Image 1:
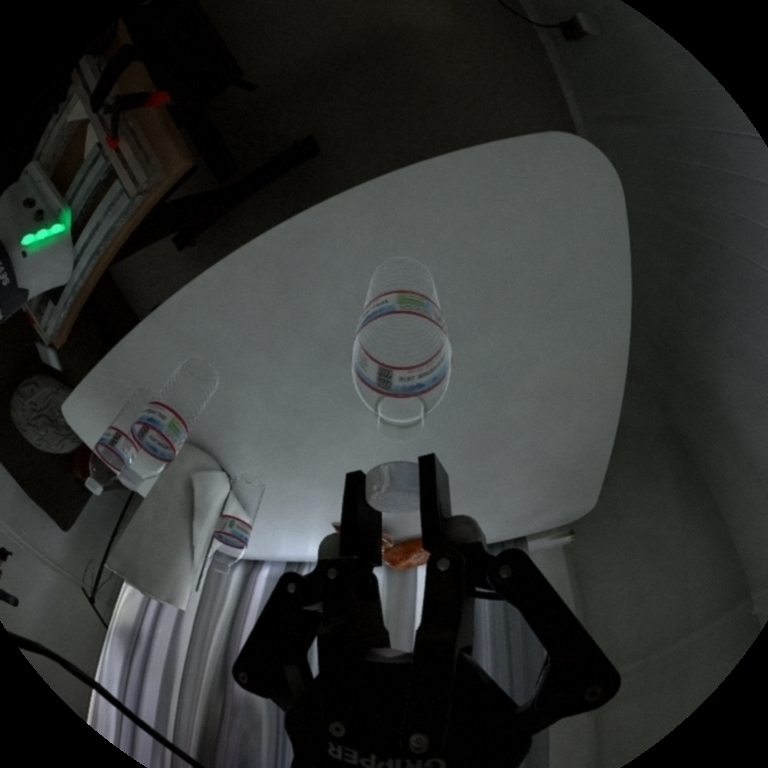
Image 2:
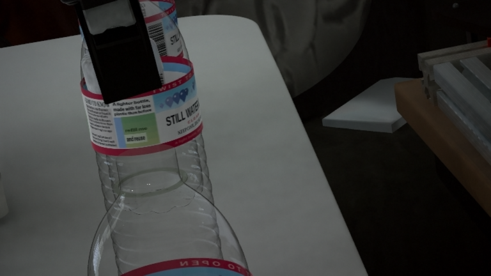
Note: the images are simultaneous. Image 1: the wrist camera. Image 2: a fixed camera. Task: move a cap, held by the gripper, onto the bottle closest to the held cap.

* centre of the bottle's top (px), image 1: [400, 425]
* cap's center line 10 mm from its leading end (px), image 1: [399, 498]
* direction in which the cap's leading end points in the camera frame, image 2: [0.24, 0.91, 0.34]
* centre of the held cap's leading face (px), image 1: [399, 477]
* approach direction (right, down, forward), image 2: [0.15, 0.93, 0.33]
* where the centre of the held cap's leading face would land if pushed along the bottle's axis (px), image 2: [139, 155]
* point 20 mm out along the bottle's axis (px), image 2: [136, 104]
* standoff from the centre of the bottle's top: 29.6 mm
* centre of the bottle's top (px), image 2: [145, 155]

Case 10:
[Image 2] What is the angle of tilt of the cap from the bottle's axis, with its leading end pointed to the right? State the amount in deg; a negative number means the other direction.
6

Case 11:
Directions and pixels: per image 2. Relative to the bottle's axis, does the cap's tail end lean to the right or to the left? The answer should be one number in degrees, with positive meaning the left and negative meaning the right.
6
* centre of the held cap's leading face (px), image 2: [125, 79]
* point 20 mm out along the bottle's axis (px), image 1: [399, 457]

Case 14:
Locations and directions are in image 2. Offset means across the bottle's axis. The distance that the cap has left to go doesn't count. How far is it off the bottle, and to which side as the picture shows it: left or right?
2.1 mm to the left

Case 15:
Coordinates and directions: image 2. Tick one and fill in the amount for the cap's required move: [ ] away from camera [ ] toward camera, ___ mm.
Toward camera, 1.1 mm

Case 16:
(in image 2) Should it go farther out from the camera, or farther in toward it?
Farther in toward the camera, 1.1 mm.
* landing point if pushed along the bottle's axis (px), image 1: [400, 428]
